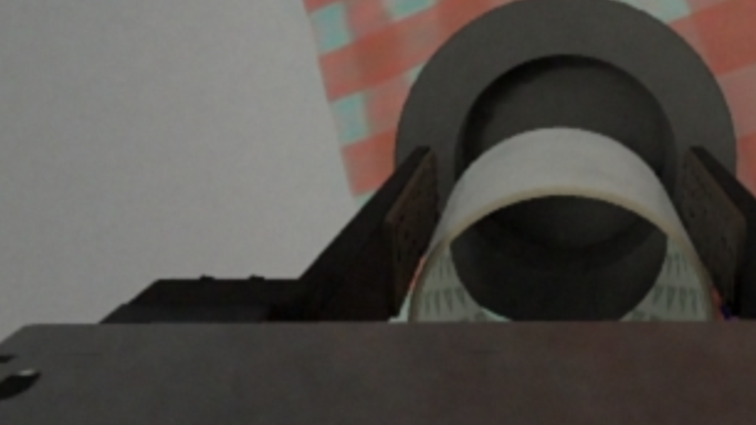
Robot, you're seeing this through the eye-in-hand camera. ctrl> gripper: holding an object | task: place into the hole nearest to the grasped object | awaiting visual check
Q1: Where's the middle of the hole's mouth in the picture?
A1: [565, 165]
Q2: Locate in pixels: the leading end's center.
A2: [558, 239]
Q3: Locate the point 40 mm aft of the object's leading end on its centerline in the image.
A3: [561, 319]
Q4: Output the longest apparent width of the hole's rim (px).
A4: 224 px
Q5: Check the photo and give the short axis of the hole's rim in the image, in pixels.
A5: 218 px
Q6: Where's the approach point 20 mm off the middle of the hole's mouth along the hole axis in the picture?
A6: [567, 184]
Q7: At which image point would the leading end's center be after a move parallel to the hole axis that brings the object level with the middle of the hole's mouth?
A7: [558, 219]
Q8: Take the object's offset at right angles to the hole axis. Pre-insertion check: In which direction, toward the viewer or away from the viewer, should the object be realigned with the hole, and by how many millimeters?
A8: Toward the viewer, 20.4 mm
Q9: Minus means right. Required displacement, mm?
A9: -4.1 mm
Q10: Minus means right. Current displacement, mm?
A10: 4.1 mm
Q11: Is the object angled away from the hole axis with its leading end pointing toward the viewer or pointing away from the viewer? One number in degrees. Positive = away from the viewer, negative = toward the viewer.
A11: -5
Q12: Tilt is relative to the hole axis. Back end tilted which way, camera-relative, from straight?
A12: Away from the camera.
